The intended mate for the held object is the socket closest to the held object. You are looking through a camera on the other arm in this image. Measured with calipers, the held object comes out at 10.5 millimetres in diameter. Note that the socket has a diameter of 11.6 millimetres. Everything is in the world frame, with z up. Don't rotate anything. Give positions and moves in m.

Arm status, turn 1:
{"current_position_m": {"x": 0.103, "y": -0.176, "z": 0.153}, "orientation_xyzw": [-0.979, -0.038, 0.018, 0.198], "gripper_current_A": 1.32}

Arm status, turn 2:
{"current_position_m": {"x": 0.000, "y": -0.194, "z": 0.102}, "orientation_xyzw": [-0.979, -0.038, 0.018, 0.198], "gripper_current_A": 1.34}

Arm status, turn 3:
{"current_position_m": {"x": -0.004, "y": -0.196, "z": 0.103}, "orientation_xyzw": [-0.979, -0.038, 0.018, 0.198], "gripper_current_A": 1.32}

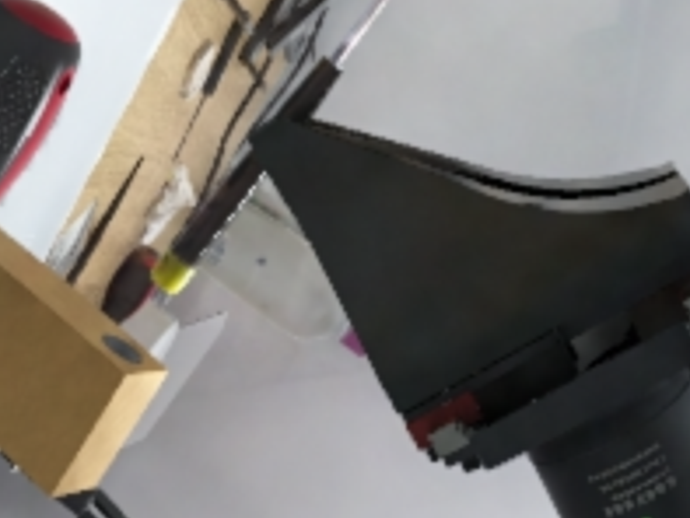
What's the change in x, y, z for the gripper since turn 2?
{"x": -0.004, "y": -0.002, "z": 0.001}
